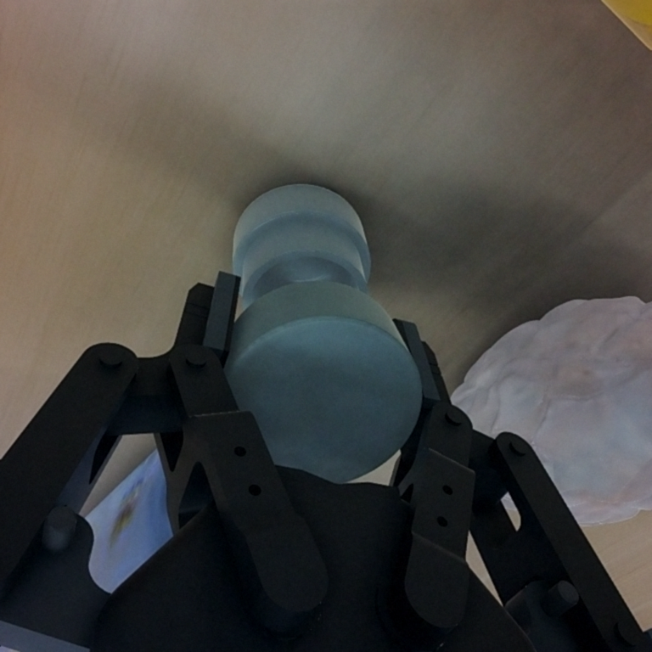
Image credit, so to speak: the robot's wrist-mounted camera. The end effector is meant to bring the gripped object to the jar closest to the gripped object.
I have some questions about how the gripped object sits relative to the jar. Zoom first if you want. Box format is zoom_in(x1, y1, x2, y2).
zoom_in(150, 220, 480, 550)
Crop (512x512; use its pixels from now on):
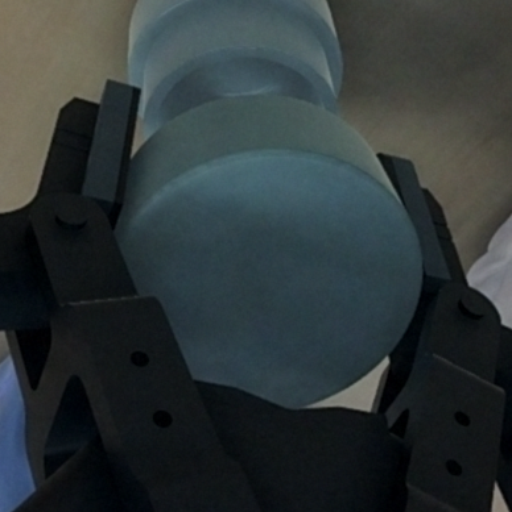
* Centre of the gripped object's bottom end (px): (252, 224)
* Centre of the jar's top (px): (241, 128)
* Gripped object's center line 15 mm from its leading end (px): (262, 267)
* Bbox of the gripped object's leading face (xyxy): [109, 94, 389, 337]
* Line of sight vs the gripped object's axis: 31 degrees
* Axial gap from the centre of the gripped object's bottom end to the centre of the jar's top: 36 mm
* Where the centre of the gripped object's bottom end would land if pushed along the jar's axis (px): (239, 109)
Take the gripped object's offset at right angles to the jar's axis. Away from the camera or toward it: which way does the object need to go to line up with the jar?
away
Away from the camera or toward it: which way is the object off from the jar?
toward
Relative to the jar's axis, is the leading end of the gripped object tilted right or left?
Left
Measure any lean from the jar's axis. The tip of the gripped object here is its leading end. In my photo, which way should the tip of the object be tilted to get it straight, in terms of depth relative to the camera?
Toward the camera
